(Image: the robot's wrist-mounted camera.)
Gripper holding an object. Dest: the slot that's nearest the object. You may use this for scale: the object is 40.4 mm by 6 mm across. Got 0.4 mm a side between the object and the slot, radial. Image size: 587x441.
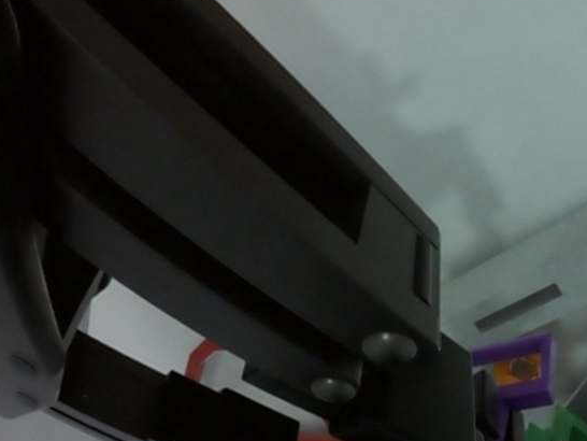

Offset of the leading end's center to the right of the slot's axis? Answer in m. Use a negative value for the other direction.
-0.006

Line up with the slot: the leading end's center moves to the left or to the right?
Right

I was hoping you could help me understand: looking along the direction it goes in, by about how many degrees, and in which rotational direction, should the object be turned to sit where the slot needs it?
12° counterclockwise

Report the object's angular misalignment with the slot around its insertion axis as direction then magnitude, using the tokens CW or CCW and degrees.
CW 12

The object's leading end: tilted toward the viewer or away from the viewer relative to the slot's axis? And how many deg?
1° toward

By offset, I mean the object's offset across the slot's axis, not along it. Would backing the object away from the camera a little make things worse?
No

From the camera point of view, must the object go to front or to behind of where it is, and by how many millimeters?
To behind, 13 mm

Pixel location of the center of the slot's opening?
(516, 309)

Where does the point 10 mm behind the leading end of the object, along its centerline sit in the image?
(489, 368)

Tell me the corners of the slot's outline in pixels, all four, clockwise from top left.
(473, 322), (555, 282), (563, 294), (481, 333)

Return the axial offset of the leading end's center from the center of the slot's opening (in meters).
0.044

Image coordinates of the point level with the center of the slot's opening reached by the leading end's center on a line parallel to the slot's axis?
(506, 281)

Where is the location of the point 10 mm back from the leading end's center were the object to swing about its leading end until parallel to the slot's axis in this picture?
(490, 368)
